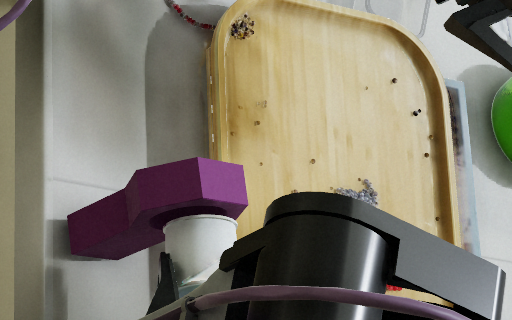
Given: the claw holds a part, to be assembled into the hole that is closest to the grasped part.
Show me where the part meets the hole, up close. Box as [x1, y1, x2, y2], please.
[160, 160, 320, 320]
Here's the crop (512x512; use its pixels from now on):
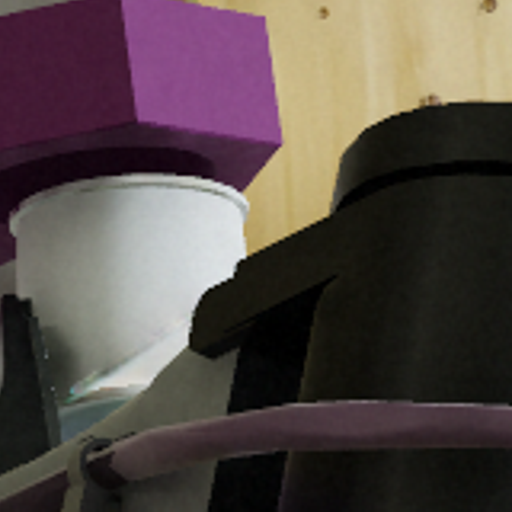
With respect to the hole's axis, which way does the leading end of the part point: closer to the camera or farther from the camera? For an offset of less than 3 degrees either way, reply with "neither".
neither
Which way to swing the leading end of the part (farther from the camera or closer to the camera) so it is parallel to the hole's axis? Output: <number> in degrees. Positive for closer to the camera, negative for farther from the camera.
1
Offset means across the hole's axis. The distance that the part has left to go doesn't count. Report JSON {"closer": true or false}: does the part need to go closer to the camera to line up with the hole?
{"closer": true}
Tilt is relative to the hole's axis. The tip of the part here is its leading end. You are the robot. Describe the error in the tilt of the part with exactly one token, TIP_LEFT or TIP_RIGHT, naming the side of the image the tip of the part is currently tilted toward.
TIP_RIGHT
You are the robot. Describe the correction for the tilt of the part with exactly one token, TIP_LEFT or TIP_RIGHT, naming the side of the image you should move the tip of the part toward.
TIP_LEFT
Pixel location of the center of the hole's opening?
(89, 186)
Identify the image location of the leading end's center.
(128, 211)
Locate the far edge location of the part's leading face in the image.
(132, 246)
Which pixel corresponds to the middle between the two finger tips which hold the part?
(142, 311)
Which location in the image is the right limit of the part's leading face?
(248, 203)
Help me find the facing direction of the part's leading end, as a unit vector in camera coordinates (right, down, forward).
[-0.06, -0.94, 0.33]
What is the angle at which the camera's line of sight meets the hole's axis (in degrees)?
74
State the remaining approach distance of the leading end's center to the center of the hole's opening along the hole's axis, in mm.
3.2 mm
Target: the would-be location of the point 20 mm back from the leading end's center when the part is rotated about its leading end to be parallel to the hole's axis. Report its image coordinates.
(140, 304)
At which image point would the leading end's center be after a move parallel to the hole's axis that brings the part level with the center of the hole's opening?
(126, 196)
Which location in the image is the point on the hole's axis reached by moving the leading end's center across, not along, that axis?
(91, 201)
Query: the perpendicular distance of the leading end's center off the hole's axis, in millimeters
12.5
